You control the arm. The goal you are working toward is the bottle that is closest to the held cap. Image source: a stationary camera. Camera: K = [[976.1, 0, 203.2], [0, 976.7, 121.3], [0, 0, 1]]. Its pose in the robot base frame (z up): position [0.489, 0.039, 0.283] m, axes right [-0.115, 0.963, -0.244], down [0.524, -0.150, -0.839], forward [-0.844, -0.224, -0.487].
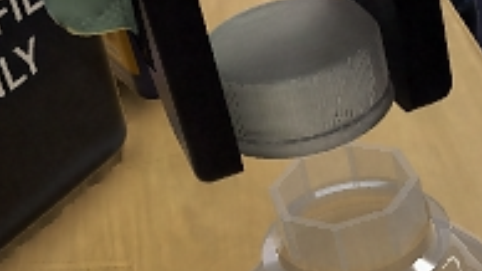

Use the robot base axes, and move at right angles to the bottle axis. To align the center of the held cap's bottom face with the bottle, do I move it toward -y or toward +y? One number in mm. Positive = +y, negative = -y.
4
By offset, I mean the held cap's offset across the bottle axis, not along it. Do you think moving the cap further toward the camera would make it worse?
No
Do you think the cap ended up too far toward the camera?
No
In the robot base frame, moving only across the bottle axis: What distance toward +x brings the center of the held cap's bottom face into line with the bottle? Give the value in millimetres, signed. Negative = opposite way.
4
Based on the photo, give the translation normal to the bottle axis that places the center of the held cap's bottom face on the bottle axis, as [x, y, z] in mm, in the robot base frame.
[4.3, 4.3, 0.0]
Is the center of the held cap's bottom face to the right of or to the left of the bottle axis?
left
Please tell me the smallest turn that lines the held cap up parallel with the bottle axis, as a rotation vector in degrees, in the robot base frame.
[0, -1, 0]
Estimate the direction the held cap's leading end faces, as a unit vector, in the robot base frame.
[-0.02, -0.01, -1.00]
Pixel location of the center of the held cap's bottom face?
(300, 105)
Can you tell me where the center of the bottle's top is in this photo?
(342, 182)
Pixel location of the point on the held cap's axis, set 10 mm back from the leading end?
(287, 48)
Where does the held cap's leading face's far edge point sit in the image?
(291, 61)
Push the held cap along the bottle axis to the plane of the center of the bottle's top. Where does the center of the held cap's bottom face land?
(315, 171)
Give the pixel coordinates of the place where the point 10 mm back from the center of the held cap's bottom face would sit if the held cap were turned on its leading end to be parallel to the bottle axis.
(287, 48)
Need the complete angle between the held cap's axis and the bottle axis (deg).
1.2
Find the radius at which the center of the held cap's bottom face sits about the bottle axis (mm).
6
